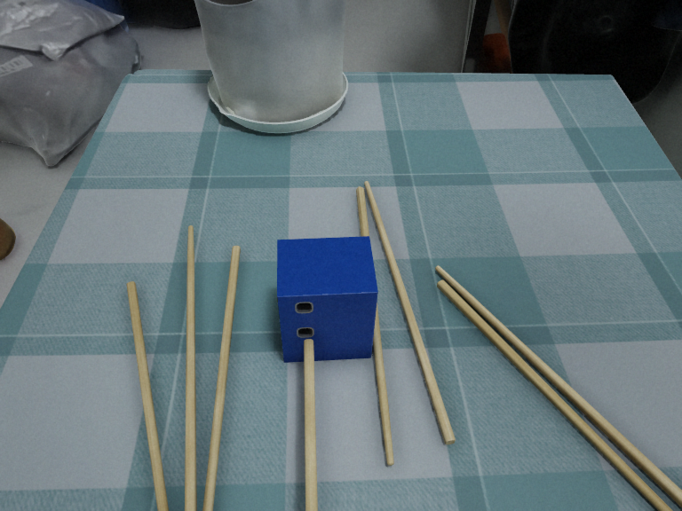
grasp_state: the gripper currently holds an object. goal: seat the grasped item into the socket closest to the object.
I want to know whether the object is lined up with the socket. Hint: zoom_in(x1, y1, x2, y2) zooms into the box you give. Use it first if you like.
zoom_in(260, 300, 360, 400)
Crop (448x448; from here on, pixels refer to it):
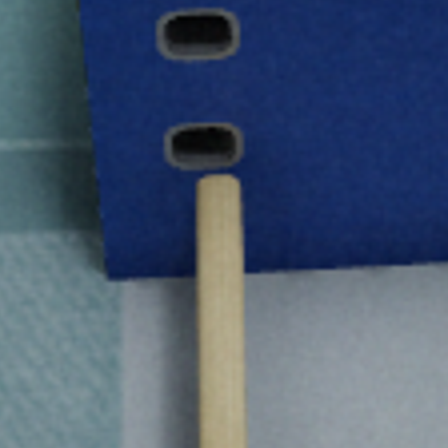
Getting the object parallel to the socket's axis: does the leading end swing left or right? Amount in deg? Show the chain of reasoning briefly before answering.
Leading end at [218, 188]
30 mm back along its center line: [222, 399]
If it were straight, that would be at [228, 417]
The difference has a component of 5.1 px left
At about 9.35 px/mm, that's 5.1 / 9.35 = 0.5 mm
Its back end leans asin(0.5 / 30) = 1° that way, so its leading end points right
Final answer: 1° left
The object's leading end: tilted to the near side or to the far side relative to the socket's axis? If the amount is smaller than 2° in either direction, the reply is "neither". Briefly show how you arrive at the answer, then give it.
If it were straight, the object would be seen about 55° from end-on
It's seen about 48° from end-on
Its back end leans 55 - 48 = 7° to the near side, so its leading end points to the far side
Final answer: Far side
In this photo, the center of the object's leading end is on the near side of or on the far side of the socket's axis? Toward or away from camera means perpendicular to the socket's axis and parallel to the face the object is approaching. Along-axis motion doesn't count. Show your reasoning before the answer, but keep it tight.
Leading end at [218, 188], socket at [203, 146]
Gap along the axis ≈ 2.4 mm
Pushed straight in, it lands at [217, 171]
Its miss has a component of 25.8 px to the far side
Scale that way ≈ 5.03 px/mm
Offset = 25.8 / 5.03 = 5.1 mm
Final answer: Far side
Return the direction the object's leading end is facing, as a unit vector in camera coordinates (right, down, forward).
[-0.06, -0.64, 0.77]
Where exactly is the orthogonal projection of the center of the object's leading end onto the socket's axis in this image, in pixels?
[204, 163]
